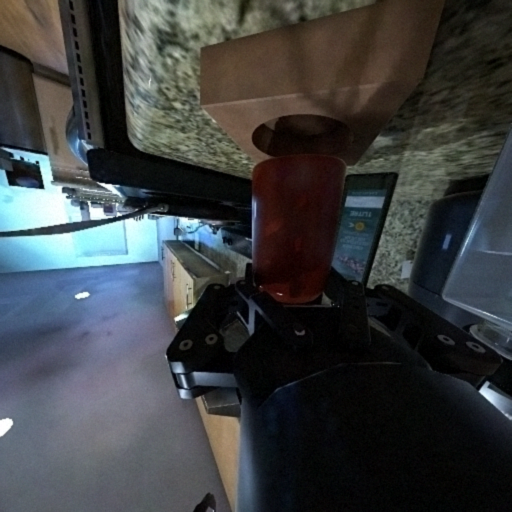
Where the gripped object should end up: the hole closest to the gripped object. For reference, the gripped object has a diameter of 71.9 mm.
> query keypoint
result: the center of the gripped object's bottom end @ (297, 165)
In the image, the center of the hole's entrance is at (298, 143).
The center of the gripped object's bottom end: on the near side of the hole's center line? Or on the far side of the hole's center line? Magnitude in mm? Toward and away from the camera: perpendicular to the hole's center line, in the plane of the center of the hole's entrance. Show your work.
Leading end at (297, 165), hole at (298, 143)
Gap along the axis ≈ 14.4 mm
Pushed straight in, it lands at (299, 145)
Its miss has a component of 1.8 px to the far side
Scale that way ≈ 0.58 px/mm
Offset = 1.8 / 0.58 = 3.1 mm
So: far side, 3.1 mm
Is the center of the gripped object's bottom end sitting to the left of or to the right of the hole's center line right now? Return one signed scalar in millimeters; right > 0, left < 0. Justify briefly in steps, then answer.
Leading end at (297, 165), hole at (298, 143)
Gap along the axis ≈ 14.4 mm
Pushed straight in, it lands at (299, 145)
Its miss has a component of 1.2 px right
Scale that way ≈ 1.32 px/mm
Offset = 1.2 / 1.32 = 0.9 mm
So: 0.9
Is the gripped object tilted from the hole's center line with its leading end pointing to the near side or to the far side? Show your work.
If it were straight, the gripped object would be seen about 74° from end-on
It's seen about 79° from end-on
Its rear end leans 79 - 74 = 5° to the far side, so its leading end points to the near side
So: near side
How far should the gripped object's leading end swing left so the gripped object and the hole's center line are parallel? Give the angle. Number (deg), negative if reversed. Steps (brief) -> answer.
Leading end at (297, 165)
50 mm back along its center line: (292, 228)
If it were straight, that would be at (288, 228)
The difference has a component of 4.3 px right
At about 1.14 px/mm, that's 4.3 / 1.14 = 3.8 mm
Its rear end leans asin(3.8 / 50) = 4° that way, so its leading end points left
So: -4
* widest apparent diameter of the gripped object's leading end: 91 px
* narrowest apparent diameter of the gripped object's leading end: 21 px
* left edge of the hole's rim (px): (252, 142)
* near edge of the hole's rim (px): (303, 114)
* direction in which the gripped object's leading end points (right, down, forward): [0.01, -0.95, -0.30]
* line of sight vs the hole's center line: 69 degrees
